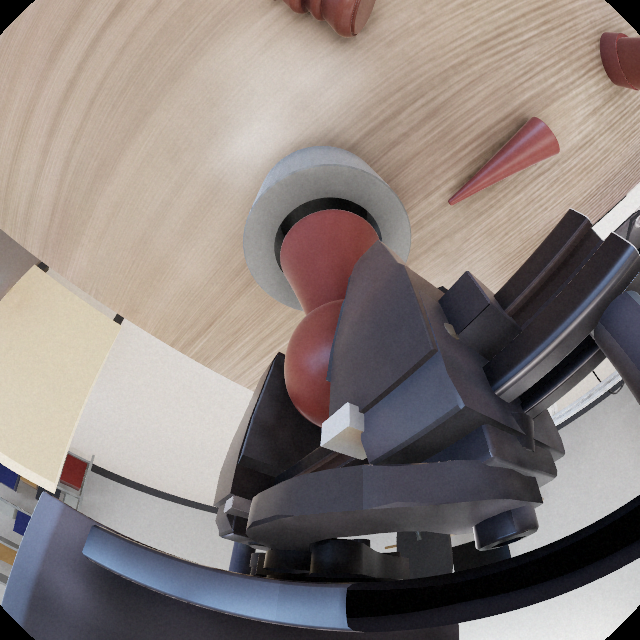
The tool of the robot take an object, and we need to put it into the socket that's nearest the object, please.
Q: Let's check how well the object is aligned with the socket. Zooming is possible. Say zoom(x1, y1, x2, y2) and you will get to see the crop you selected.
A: zoom(210, 180, 420, 390)
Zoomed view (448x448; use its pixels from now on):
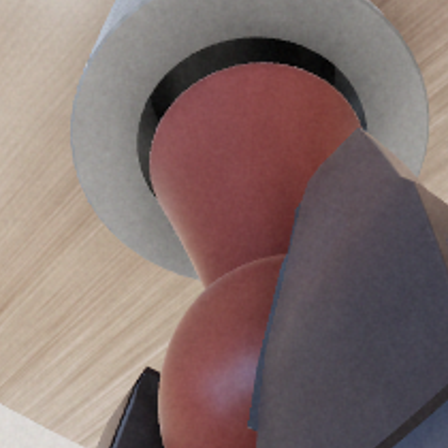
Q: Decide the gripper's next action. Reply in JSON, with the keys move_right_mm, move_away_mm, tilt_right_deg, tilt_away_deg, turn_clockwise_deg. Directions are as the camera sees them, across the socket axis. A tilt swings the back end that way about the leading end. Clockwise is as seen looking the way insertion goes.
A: {"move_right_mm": -0.4, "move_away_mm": -0.2, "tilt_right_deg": -1, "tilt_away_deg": -1, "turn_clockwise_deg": 0}
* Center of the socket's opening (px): (253, 147)
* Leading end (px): (257, 158)
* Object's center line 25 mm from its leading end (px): (275, 241)
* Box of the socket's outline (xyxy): [137, 37, 367, 240]
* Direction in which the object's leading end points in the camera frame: [-0.08, -0.67, 0.74]
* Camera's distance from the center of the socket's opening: 11.8 cm
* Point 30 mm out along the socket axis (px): (269, 242)
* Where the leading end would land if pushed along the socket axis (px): (256, 148)
